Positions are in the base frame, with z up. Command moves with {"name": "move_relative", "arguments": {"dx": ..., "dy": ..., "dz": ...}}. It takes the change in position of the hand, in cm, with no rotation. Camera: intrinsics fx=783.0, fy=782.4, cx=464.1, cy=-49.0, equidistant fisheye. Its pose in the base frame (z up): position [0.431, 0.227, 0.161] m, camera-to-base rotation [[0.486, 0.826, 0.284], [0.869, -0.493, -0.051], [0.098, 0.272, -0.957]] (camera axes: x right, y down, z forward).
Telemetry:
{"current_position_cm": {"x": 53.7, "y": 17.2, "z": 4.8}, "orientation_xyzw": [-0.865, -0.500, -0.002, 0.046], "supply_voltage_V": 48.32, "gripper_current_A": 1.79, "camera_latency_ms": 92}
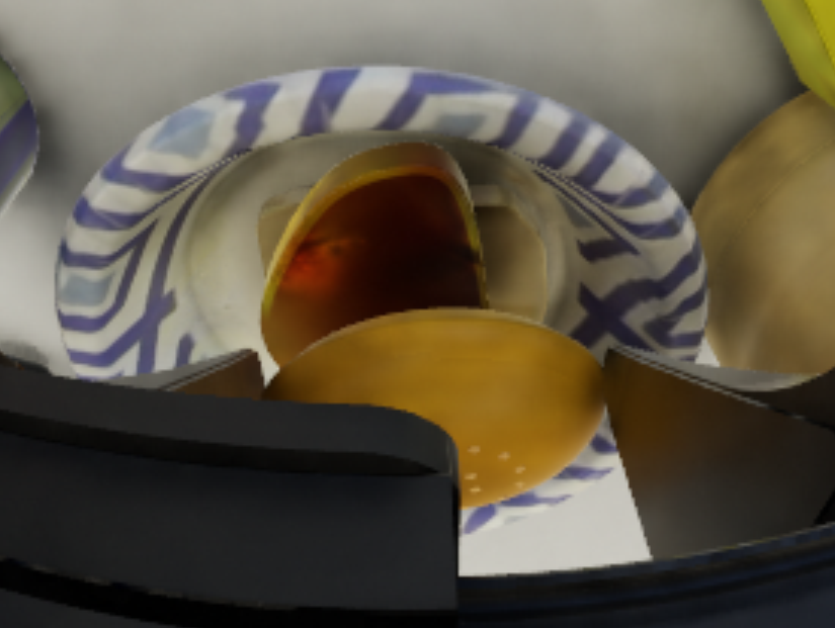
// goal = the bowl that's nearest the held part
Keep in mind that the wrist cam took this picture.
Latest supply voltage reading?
48.32 V
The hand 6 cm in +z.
{"name": "move_relative", "arguments": {"dx": 0.0, "dy": 0.0, "dz": 6.0}}
